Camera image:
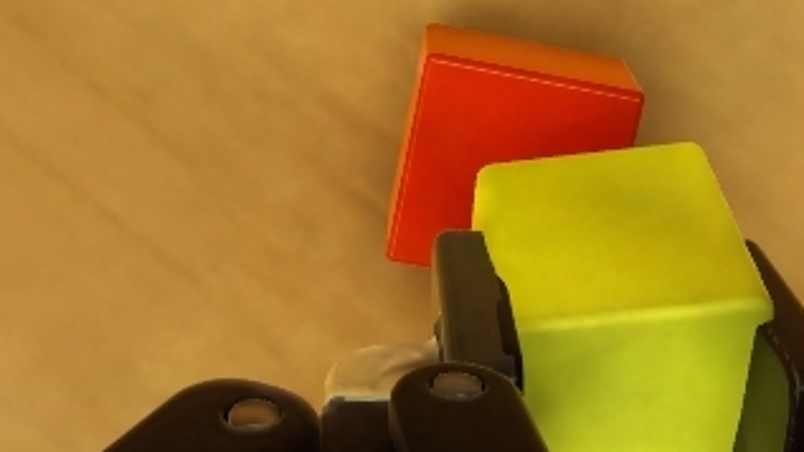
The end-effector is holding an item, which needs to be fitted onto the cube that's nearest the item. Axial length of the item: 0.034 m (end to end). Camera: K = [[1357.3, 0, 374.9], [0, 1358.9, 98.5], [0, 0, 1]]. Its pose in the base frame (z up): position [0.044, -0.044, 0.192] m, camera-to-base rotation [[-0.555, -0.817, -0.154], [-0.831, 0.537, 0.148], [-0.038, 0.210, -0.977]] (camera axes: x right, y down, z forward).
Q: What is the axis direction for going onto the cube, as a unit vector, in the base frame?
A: [0.00, 0.00, -1.00]
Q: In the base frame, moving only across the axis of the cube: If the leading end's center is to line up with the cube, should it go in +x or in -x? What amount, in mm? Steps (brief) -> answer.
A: Move right ≈ -5.9 mm, along [-0.29, -0.96, 0.00]
Move away from the camera ≈ -4.1 mm, along [-0.96, 0.29, 0.00]
x: -5.9 × -0.29 + -4.1 × -0.96 = 5.6 mm
So: +x, 5.6 mm
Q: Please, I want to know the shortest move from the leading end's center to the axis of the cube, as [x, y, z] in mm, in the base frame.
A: [5.7, 4.4, 0.0]
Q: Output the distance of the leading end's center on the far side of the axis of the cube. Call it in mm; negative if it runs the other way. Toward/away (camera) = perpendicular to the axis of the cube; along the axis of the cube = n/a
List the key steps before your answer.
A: Leading end at (576, 243), cube at (514, 179)
Gap along the axis ≈ 22.7 mm
Pushed straight on, it lands at (560, 194)
Its miss has a component of 27.1 px away from the camera
Scale that way ≈ 6.54 px/mm
Offset = 27.1 / 6.54 = 4.1 mm
So: 4.1
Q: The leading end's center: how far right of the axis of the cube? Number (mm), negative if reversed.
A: 5.9
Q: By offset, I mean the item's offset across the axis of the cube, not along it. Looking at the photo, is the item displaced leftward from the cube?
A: No
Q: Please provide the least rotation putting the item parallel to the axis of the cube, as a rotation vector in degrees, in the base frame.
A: [6, 15, 0]
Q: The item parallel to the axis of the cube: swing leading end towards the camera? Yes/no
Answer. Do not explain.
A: no
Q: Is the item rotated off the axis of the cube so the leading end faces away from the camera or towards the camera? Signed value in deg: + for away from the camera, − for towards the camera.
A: -16
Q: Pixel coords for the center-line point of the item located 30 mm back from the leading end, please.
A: (615, 394)
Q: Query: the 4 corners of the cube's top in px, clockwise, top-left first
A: (424, 52), (648, 93), (601, 302), (384, 262)
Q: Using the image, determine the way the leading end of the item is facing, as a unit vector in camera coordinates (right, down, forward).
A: [-0.01, -0.47, 0.88]
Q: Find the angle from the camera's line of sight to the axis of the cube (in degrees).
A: 16°
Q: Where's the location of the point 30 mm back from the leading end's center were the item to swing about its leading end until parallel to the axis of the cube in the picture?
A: (606, 329)
